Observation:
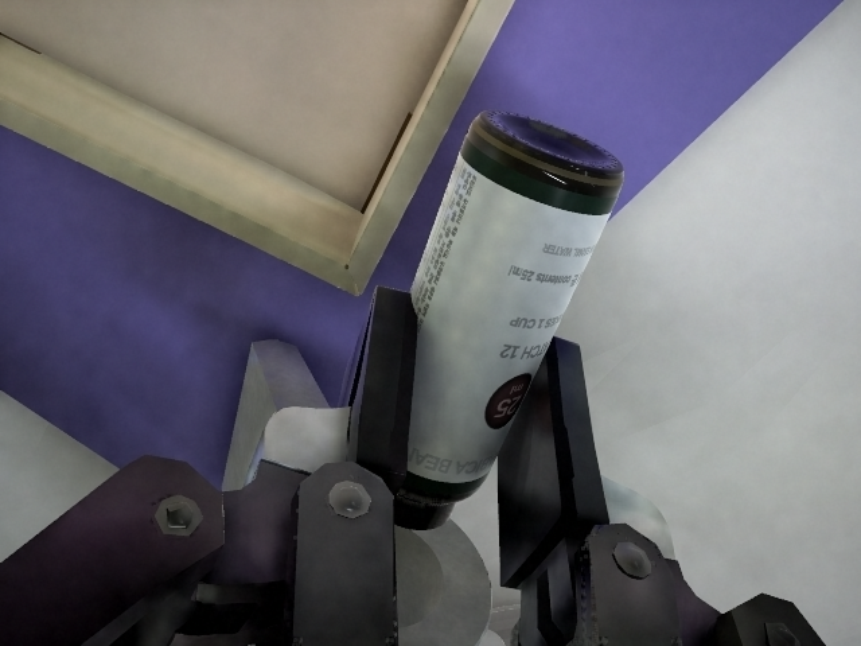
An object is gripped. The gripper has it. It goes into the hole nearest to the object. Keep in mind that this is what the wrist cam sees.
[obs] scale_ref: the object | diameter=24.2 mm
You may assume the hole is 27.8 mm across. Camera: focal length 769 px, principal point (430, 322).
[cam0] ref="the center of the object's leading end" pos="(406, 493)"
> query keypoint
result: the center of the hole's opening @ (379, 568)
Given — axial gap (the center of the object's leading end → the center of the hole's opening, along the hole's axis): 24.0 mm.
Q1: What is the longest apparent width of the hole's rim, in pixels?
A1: 136 px

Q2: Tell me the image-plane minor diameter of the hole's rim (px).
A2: 106 px

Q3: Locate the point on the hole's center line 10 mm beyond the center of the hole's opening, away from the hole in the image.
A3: (391, 535)

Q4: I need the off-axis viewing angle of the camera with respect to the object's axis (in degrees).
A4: 51 deg

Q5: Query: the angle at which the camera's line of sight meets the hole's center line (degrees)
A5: 42 deg

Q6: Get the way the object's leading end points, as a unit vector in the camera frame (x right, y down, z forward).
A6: [-0.32, 0.84, 0.45]

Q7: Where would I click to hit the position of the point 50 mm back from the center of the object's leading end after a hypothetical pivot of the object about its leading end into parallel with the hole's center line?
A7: (494, 262)

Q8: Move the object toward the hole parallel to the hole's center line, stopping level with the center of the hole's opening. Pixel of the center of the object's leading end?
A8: (374, 578)

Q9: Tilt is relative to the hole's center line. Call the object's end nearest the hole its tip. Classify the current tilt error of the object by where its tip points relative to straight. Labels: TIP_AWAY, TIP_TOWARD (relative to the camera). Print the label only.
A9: TIP_TOWARD

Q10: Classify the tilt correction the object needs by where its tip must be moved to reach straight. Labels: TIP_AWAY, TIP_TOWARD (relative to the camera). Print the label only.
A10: TIP_AWAY

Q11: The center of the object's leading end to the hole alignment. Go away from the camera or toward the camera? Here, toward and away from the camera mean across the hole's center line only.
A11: away

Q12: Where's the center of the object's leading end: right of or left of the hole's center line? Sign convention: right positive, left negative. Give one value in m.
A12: -0.0001
